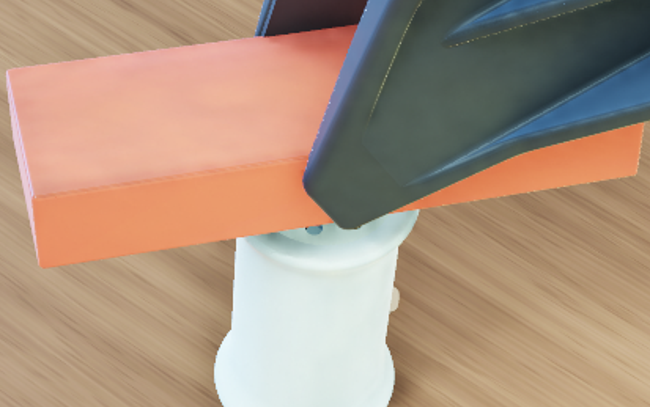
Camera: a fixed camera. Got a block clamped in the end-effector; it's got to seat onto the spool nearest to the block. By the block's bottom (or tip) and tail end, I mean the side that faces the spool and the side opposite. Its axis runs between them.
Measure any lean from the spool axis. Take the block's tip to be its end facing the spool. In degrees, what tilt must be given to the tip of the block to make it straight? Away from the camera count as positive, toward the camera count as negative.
+8°
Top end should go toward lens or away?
toward
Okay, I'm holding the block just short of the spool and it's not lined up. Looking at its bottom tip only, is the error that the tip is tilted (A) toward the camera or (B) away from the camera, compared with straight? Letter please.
A
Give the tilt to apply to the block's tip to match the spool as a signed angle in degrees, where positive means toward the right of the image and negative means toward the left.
-4°
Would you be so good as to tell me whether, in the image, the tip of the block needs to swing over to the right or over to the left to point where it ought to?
It needs to swing 4° over to the left.
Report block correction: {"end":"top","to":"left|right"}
{"end":"top","to":"right"}
